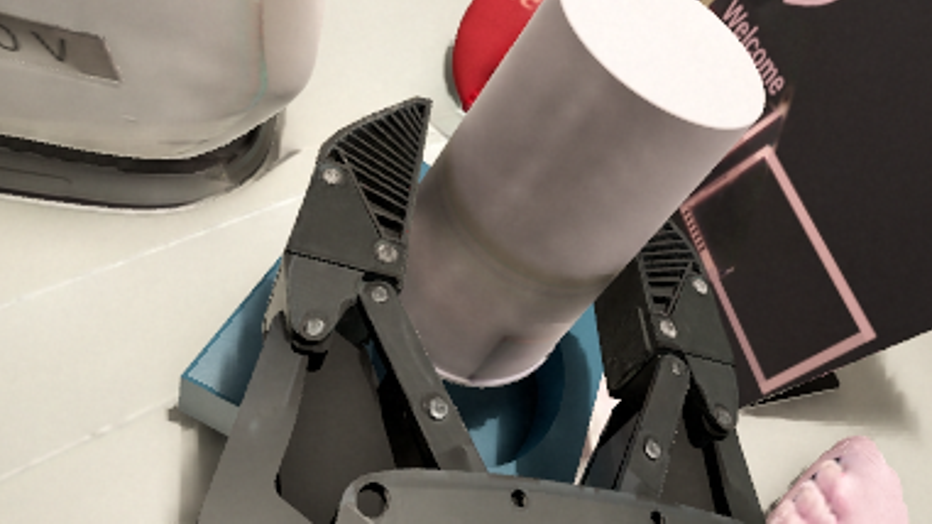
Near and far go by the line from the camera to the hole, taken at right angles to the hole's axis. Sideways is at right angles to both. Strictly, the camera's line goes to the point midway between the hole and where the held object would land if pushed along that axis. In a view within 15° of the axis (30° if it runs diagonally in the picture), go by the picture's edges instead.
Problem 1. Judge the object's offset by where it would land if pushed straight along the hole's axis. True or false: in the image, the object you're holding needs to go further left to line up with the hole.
False

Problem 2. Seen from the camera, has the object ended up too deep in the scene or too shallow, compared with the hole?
Too deep

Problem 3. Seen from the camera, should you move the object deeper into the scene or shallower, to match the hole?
Shallower
